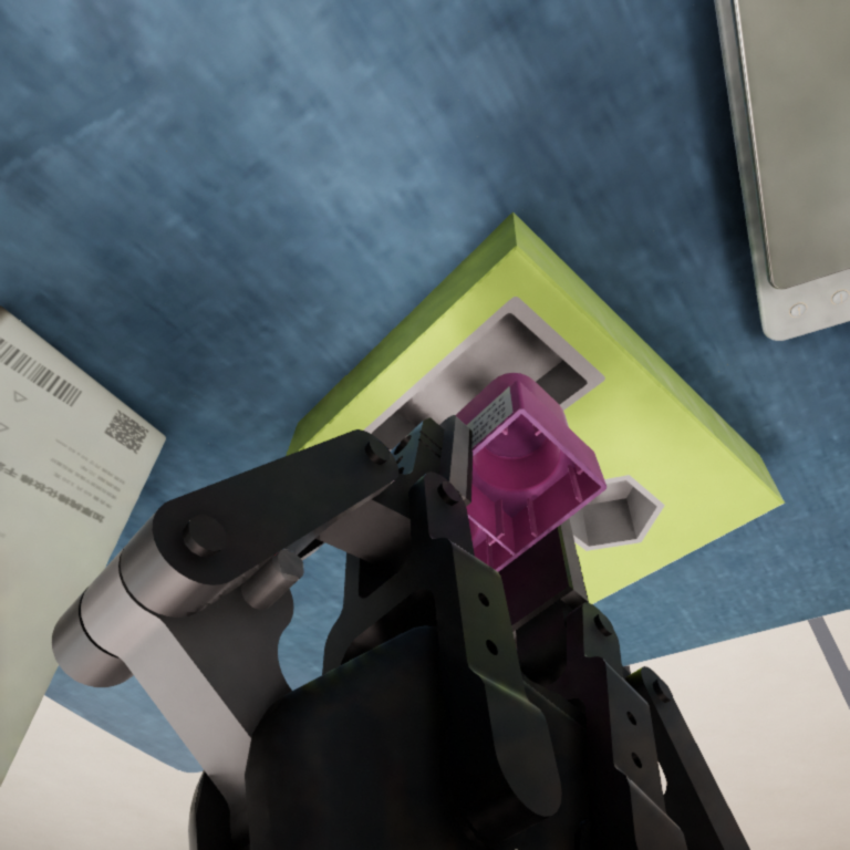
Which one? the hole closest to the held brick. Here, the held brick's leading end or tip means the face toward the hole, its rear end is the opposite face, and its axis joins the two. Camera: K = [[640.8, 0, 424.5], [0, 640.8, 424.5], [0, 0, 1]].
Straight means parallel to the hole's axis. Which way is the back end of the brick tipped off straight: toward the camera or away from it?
The back end is tipped toward the camera.
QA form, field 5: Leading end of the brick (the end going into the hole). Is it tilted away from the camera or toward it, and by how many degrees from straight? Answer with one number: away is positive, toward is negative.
12°
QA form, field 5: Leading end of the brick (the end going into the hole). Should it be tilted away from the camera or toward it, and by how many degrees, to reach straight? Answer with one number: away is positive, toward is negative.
-12°
